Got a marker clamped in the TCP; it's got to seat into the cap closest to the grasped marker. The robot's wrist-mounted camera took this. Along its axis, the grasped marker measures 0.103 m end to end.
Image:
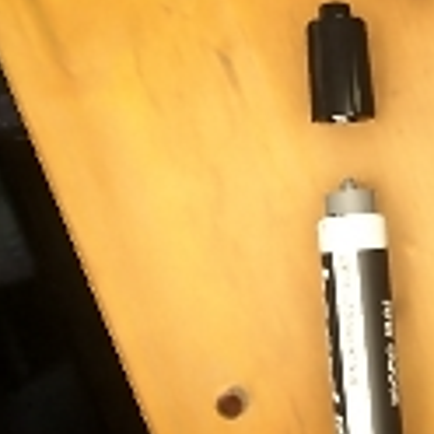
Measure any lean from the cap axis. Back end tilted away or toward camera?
toward
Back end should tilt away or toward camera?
away
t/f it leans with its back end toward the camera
true
